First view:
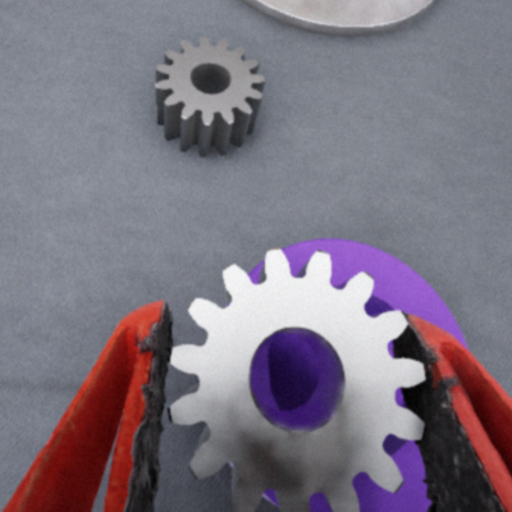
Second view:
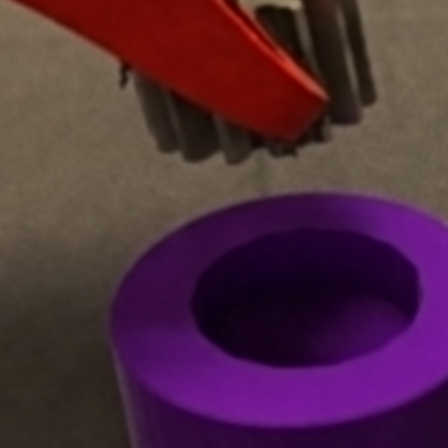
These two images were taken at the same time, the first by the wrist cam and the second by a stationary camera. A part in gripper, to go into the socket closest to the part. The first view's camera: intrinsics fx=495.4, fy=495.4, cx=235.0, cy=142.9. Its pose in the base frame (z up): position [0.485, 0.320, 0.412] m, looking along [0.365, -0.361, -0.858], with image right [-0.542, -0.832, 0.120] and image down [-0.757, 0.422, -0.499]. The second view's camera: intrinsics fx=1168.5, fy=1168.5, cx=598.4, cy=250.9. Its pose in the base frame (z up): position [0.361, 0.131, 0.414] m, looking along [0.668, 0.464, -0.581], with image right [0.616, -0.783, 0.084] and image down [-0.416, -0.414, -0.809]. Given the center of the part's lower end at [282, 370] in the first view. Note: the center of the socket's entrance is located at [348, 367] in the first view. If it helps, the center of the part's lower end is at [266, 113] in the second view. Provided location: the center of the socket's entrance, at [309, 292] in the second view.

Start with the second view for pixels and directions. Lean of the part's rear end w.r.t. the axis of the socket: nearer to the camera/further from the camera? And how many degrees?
6 degrees further
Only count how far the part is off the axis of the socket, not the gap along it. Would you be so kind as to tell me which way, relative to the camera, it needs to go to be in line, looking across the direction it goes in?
Toward the camera
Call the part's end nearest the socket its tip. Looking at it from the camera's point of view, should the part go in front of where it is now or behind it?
front
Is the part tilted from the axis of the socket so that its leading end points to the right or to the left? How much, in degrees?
9 degrees right
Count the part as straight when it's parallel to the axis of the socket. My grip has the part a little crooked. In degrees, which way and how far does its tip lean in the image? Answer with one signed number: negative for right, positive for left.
-9°
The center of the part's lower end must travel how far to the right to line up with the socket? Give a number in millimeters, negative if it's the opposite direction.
5
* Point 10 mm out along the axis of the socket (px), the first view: [361, 363]
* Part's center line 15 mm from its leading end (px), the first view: [290, 374]
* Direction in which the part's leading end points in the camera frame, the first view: [0.00, 0.38, 0.93]
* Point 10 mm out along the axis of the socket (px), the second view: [305, 250]
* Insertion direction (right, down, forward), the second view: [-0.08, 0.81, 0.58]
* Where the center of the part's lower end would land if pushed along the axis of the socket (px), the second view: [276, 226]
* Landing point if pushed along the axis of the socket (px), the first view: [262, 381]
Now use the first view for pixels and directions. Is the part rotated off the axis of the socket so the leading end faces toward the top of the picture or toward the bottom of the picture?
Up
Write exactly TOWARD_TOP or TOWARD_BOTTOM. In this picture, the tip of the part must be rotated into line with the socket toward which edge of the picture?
TOWARD_BOTTOM
